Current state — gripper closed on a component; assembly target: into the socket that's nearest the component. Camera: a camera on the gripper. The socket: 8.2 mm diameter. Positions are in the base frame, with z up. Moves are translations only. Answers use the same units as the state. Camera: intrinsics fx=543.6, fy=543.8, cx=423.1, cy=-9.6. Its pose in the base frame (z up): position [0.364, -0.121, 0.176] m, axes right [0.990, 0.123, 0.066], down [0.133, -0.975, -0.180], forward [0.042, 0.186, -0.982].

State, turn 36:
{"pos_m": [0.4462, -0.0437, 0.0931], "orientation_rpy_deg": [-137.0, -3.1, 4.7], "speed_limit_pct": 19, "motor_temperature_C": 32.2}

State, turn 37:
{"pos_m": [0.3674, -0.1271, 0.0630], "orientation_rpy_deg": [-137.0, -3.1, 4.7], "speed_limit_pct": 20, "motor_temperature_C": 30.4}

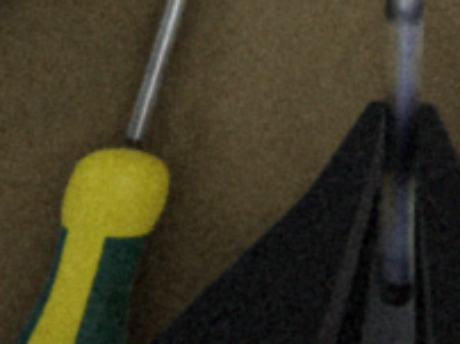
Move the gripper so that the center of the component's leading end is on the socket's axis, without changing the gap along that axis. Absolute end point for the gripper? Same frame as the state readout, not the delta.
[0.3671, -0.1286, 0.0653]
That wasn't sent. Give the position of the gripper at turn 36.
[0.4462, -0.0437, 0.0931]
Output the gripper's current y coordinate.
-0.1271
